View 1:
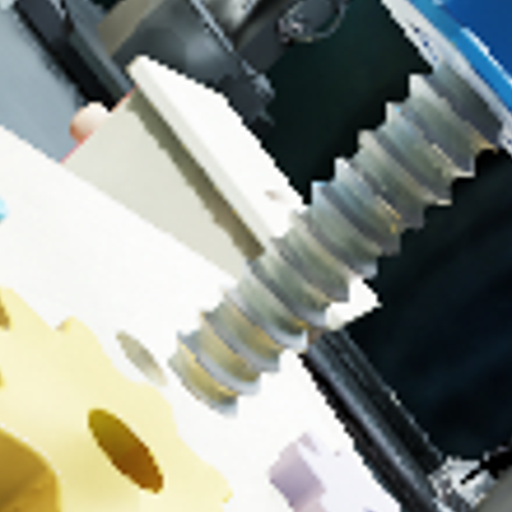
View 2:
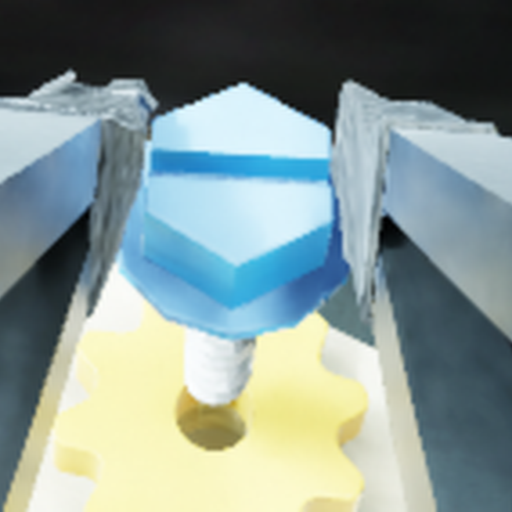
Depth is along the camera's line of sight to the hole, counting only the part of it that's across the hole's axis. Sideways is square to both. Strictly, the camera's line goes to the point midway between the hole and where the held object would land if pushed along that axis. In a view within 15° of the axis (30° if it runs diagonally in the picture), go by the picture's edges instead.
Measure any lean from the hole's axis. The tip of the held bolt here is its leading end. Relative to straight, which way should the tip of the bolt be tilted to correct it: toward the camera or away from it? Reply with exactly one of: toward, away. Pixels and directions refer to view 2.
toward
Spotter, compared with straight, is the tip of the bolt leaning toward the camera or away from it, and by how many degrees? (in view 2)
Away from the camera, 6°
